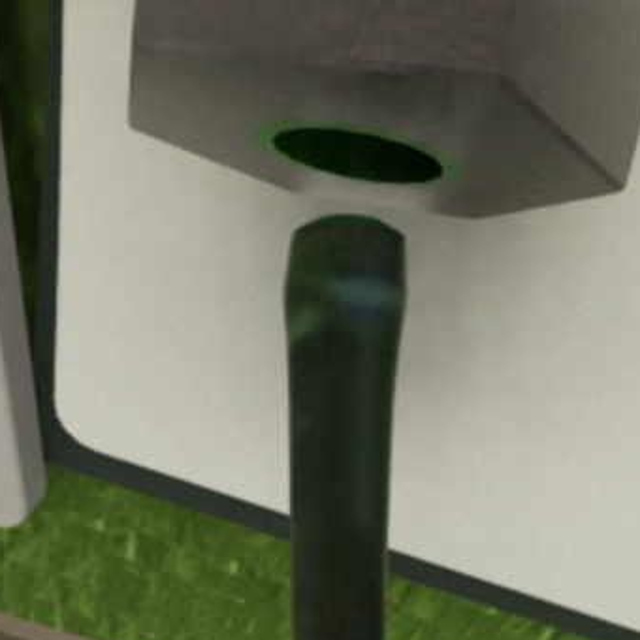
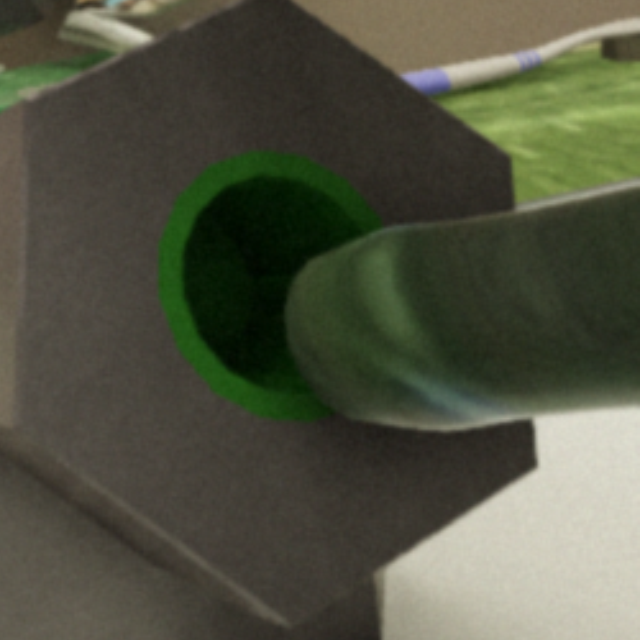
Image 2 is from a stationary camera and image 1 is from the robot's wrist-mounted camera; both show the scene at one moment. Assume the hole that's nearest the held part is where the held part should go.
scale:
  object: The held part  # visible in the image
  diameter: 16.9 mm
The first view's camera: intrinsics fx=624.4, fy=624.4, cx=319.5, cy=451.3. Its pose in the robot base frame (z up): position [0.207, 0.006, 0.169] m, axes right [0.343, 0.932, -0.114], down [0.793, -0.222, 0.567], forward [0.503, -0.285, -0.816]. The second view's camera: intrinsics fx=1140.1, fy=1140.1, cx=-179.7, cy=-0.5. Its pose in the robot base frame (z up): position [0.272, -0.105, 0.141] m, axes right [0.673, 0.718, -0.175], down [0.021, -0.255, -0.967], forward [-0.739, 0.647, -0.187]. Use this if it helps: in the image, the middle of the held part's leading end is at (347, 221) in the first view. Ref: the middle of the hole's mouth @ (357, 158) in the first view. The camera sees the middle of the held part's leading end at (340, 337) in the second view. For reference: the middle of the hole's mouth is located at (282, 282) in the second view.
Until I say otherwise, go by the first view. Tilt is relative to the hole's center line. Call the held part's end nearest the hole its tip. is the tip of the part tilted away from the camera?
yes
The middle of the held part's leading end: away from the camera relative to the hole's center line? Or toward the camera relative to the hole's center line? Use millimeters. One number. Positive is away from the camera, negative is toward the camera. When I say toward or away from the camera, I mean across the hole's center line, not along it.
5
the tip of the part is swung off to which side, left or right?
left
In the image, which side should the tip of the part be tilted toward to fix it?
Right
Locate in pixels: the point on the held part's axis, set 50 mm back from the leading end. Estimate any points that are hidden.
(337, 577)
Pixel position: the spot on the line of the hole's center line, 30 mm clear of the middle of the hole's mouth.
(316, 394)
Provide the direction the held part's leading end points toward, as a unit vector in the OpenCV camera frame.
[0.02, -0.99, -0.13]
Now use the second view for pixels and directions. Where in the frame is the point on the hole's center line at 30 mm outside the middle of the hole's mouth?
(497, 271)
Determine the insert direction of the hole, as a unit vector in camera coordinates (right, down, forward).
[-0.16, 0.26, 0.95]
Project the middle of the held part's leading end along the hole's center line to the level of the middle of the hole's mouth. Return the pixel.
(300, 336)
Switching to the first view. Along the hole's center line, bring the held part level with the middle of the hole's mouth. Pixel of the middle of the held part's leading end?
(356, 169)
